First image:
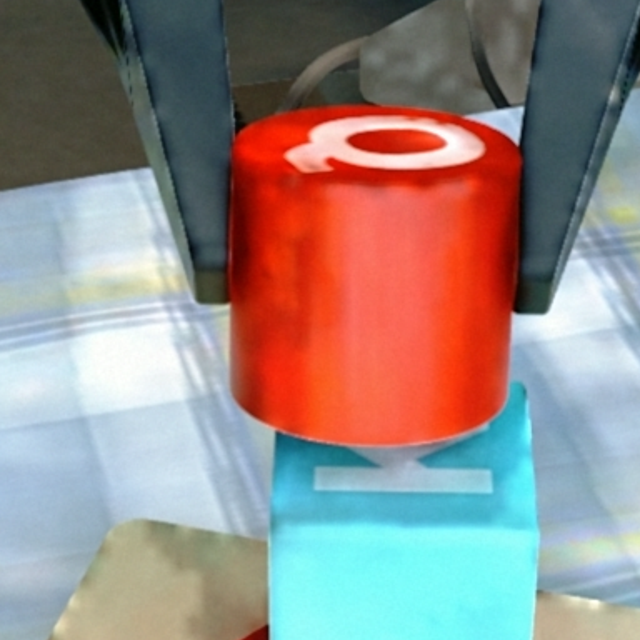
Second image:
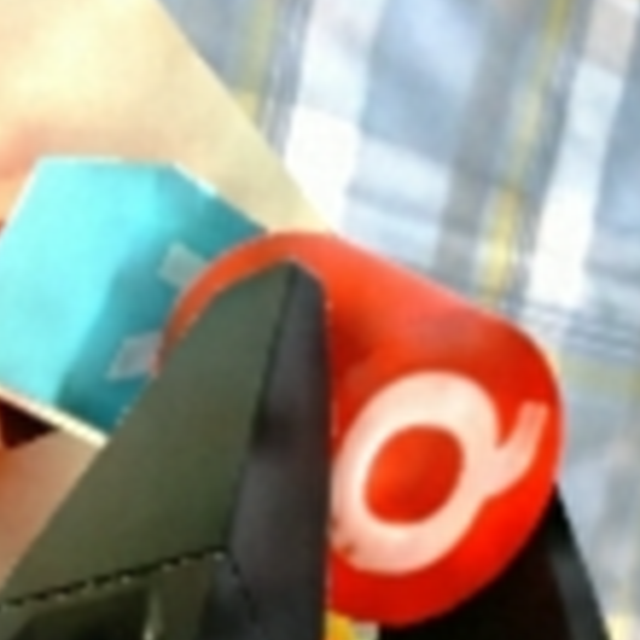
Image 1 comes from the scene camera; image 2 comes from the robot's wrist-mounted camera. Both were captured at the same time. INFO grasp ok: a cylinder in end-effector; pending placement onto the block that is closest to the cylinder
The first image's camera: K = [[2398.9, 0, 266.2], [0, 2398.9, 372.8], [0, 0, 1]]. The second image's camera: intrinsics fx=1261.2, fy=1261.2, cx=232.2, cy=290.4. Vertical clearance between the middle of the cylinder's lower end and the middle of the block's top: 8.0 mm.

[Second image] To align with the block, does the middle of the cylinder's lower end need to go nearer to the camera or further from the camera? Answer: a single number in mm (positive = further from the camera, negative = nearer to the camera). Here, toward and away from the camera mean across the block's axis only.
-4

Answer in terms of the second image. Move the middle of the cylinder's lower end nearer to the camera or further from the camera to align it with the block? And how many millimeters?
4 mm nearer

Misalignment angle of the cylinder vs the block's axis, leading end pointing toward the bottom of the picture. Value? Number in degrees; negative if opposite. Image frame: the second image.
-12

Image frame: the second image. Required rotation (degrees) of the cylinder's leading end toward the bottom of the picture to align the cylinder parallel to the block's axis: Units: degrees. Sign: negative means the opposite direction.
12

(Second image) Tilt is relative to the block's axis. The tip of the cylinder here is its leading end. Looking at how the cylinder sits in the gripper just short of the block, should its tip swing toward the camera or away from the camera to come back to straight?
Its tip should swing 4° toward the camera.
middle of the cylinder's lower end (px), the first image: (367, 392)
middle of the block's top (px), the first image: (402, 451)
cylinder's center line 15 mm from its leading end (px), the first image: (372, 263)
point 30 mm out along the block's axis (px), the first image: (409, 220)
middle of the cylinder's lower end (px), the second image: (277, 365)
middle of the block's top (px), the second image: (207, 340)
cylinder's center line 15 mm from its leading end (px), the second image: (353, 418)
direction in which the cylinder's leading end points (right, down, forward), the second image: [-0.46, -0.30, 0.84]
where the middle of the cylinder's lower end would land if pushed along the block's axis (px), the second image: (233, 353)
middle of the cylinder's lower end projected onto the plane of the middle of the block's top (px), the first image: (366, 451)

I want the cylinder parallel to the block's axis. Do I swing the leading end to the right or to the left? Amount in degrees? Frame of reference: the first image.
1° right

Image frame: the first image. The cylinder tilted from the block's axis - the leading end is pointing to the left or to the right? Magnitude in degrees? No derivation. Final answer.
1° left
